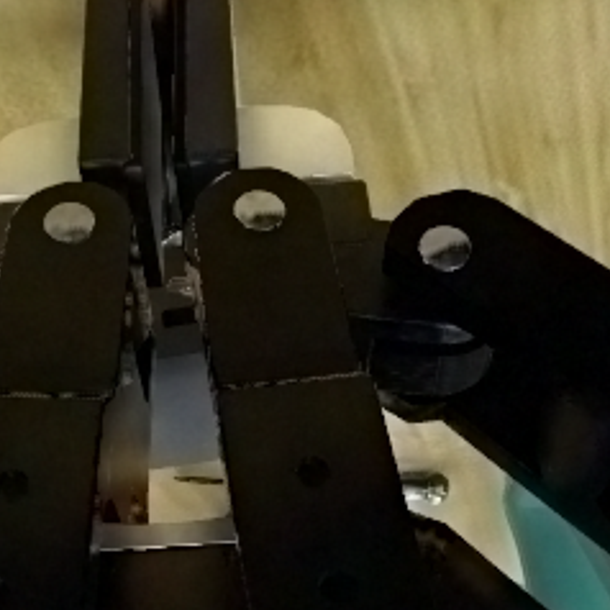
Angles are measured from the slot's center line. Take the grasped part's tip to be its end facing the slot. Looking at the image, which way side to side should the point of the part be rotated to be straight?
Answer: Right
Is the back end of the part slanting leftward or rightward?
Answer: It slants rightward.
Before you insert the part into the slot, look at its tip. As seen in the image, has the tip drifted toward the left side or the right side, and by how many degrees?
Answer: The left side, 5 degrees
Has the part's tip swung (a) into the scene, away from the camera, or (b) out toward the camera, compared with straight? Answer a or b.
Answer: b
